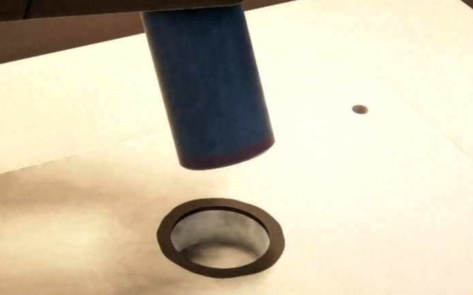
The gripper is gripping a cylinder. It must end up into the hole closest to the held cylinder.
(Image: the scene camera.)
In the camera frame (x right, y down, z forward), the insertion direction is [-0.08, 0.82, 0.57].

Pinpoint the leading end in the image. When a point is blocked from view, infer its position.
(228, 154)
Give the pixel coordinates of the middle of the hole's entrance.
(220, 236)
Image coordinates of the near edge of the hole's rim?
(218, 268)
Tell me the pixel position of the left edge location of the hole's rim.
(170, 232)
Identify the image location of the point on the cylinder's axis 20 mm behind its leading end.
(198, 36)
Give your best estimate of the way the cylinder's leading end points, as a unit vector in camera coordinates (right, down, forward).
[0.23, 0.94, 0.25]
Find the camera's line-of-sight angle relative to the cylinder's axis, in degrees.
76°
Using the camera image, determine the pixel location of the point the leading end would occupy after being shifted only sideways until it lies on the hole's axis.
(226, 148)
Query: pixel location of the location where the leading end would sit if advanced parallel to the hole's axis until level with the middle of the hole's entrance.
(221, 241)
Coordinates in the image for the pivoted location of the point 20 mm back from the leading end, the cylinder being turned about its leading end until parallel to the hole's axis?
(235, 49)
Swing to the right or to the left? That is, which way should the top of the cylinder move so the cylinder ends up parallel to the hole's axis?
Right
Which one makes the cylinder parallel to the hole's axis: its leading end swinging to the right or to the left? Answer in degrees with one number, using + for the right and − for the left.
-18
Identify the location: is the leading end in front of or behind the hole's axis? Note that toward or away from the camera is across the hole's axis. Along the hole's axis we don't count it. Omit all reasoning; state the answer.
In front
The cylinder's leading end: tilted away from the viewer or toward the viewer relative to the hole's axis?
Toward
